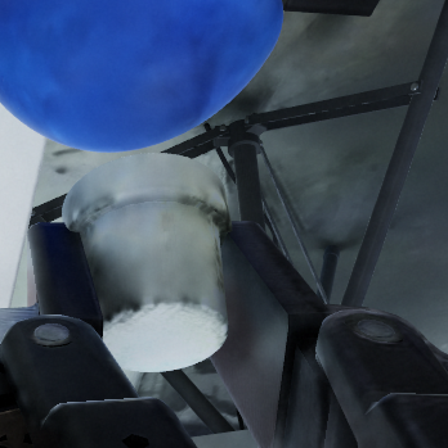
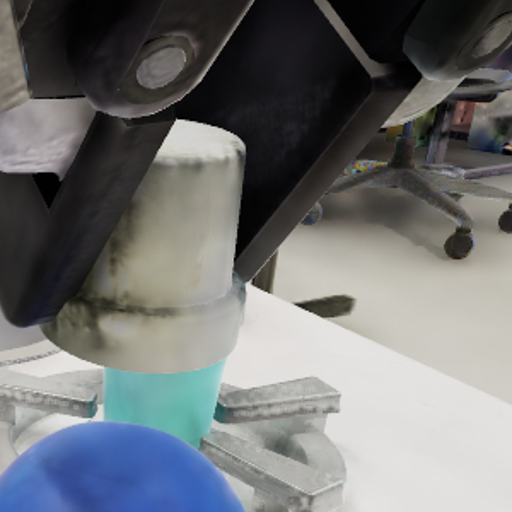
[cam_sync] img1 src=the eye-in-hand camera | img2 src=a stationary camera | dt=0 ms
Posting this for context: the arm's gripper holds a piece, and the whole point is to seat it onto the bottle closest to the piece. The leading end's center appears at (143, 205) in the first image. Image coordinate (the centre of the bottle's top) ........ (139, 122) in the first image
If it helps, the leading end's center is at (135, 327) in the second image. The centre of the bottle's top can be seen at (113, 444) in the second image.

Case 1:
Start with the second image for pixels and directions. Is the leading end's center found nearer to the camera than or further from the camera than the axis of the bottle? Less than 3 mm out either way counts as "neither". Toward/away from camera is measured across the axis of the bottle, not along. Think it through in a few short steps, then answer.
The second image: leading end at (135, 327), bottle at (113, 444)
The first image: leading end at (143, 205), bottle at (139, 122)
Let g be the gap along the axis, d the offset away from the second image's camera, and s the offset to the right in the second image
s ≈ 1.4 mm
In the second image it looks 15.3 mm out along the axis: 0.89 g + 0.46 d = 15.3
In the first image it looks -0.3 mm across the axis (right is positive): -0.74 d - 0.67 s = -0.3
Solving: g = 17.6 mm, d = -0.9 mm
So: neither
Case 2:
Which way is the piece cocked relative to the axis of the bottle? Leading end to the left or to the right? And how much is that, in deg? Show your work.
Leading end at (135, 327)
20 mm back along its center line: (155, 176)
If it were straight, that would be at (151, 172)
The difference has a component of 4.9 px to the right
At about 8.52 px/mm, that's 4.9 / 8.52 = 0.6 mm
Its back end leans asin(0.6 / 20) = 2° that way, so its leading end points to the left
So: Left, 2 deg
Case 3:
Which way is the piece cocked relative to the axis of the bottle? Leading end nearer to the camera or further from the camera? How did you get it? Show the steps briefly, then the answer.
If it were straight, the piece would be seen about 70° from end-on
It's seen about 64° from end-on
Its back end leans 70 - 64 = 6° nearer to the camera, so its leading end points further from the camera
So: Further
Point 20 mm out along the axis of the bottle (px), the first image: (146, 224)
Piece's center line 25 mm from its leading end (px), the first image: (160, 341)
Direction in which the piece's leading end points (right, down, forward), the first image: [-0.01, -0.83, 0.55]
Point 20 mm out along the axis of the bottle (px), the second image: (126, 306)
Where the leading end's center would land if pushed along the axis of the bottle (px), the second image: (123, 448)
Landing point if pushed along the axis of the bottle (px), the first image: (137, 116)
